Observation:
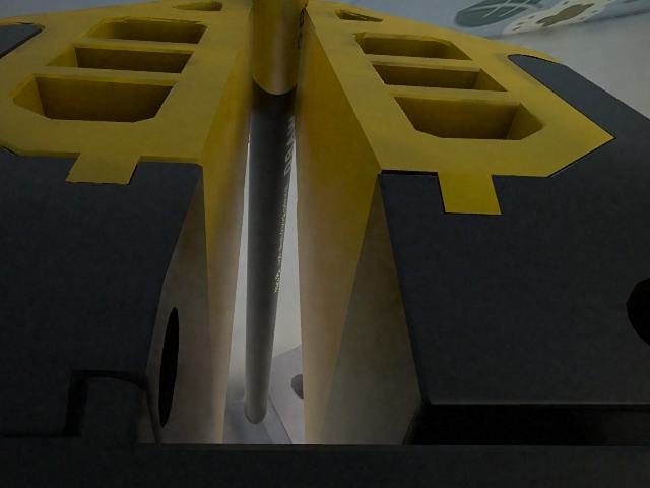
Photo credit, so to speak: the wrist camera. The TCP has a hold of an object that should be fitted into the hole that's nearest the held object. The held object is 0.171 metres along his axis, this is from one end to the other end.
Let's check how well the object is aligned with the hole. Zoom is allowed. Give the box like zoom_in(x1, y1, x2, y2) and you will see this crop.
zoom_in(140, 268, 360, 488)
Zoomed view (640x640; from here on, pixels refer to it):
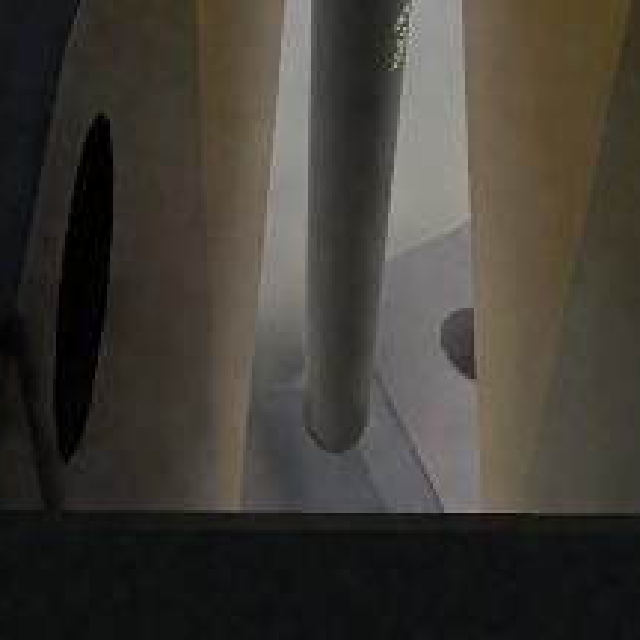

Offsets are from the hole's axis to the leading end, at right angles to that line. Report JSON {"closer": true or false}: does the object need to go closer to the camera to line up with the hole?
{"closer": false}

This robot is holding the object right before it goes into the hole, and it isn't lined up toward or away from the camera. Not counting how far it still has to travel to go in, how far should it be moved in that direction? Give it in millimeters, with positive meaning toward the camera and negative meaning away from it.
-14 mm

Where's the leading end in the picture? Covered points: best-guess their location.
[336, 420]

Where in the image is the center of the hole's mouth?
[480, 341]

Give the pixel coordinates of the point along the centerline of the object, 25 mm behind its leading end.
[341, 339]

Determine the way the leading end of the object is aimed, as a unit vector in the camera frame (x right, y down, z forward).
[-0.10, 0.53, 0.84]

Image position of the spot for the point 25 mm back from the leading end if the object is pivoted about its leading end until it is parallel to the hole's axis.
[339, 339]

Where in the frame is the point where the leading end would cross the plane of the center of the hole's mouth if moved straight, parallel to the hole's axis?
[335, 443]
